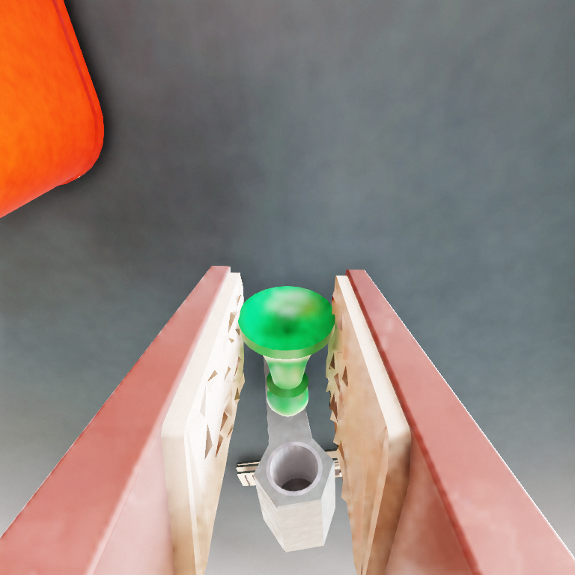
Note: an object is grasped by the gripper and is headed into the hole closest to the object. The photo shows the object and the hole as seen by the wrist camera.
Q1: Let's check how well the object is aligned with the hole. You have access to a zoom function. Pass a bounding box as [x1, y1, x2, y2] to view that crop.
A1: [140, 270, 410, 540]
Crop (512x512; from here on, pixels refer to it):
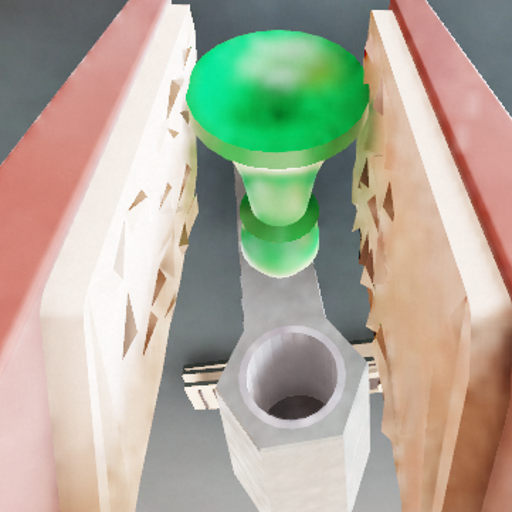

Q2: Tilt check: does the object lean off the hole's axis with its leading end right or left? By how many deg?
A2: Left, 4°

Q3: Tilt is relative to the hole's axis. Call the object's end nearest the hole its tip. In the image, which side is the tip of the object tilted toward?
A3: Left

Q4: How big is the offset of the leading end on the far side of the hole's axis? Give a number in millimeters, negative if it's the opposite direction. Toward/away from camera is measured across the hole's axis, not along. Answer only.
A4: 0

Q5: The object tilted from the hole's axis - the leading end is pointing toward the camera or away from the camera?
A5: Away

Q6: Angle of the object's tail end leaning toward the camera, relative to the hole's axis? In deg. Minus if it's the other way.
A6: 4
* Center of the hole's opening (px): [292, 373]
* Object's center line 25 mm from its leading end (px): [277, 95]
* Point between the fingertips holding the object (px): [277, 106]
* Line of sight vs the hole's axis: 31°

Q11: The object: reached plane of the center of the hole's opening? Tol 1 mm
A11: No
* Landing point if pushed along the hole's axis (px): [293, 373]
